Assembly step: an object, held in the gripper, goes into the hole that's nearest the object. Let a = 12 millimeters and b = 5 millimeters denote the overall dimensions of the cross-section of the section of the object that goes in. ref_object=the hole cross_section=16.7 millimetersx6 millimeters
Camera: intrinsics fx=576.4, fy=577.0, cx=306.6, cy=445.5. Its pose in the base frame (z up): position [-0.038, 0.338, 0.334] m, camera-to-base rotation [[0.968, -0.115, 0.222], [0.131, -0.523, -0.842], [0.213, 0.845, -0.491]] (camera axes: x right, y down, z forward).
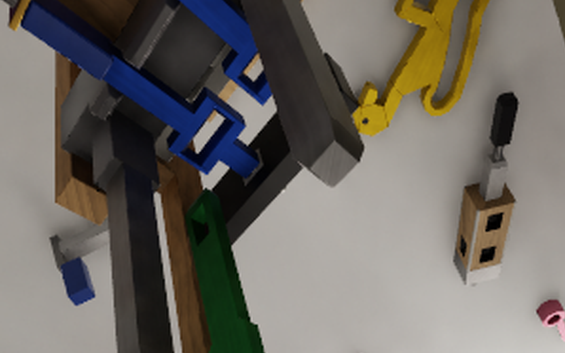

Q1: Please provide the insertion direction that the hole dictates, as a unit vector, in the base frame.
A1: [0.00, 0.00, -1.00]
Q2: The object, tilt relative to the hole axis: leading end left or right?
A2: Left
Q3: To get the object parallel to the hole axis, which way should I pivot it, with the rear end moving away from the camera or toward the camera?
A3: Toward
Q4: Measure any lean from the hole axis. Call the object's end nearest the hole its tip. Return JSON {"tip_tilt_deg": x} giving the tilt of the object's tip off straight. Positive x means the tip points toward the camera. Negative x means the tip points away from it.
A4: {"tip_tilt_deg": 3}
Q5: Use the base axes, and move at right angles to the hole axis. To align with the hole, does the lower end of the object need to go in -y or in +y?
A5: +y
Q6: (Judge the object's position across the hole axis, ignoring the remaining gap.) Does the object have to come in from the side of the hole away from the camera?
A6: Yes
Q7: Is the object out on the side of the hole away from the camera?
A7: Yes
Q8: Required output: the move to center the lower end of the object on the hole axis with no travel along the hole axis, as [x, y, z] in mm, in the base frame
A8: [5.3, 6.4, 0.0]
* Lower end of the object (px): (199, 199)
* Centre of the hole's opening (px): (207, 138)
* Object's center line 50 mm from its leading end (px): (228, 319)
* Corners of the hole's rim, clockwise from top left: (214, 109), (232, 123), (200, 164), (182, 152)
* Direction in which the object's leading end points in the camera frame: [-0.24, -0.86, 0.45]
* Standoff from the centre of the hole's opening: 22.5 mm
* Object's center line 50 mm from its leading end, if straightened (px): (221, 314)
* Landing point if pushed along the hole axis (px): (191, 156)
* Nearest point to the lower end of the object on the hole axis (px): (216, 180)
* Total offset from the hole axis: 8.3 mm
